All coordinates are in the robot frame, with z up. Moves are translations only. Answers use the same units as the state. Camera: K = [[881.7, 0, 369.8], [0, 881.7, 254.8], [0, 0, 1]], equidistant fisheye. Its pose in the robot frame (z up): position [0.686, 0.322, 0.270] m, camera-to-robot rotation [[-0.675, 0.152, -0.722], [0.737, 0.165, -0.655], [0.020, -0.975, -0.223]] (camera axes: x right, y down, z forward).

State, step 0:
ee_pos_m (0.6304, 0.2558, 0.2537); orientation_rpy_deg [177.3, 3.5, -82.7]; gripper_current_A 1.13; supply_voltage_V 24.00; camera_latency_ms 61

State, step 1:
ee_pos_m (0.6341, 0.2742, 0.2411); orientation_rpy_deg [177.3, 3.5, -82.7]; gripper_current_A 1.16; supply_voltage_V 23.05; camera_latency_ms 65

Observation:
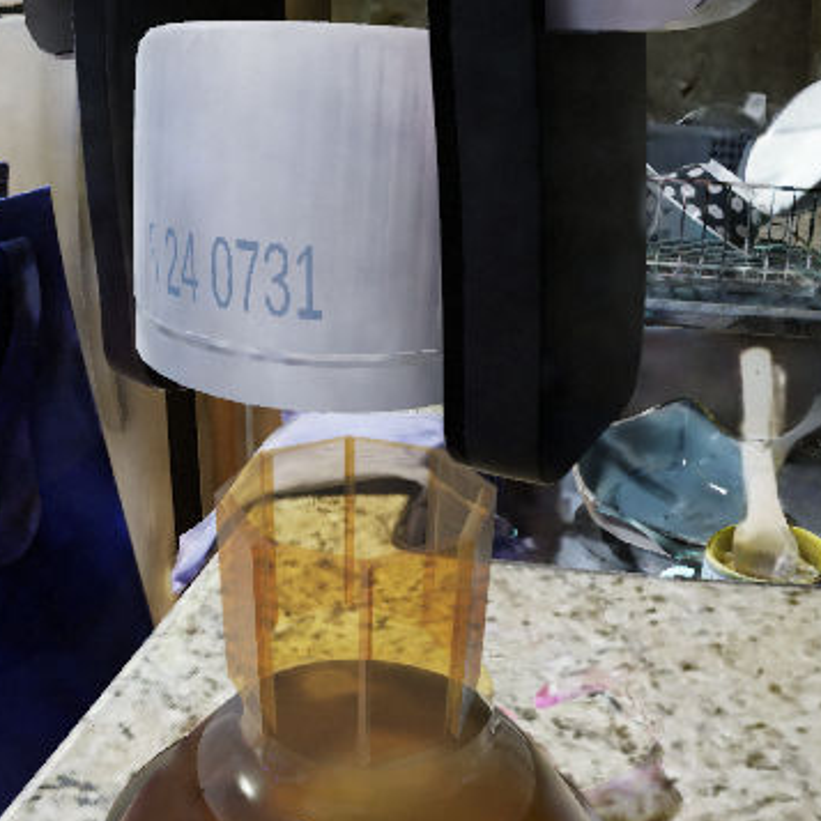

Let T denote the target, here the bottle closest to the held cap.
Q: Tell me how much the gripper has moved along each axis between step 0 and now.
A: (0.0037, 0.0184, -0.0126)

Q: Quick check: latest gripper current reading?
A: 1.16 A

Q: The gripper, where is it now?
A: (0.6341, 0.2742, 0.2411)

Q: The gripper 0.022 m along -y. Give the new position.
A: (0.6341, 0.2522, 0.2411)
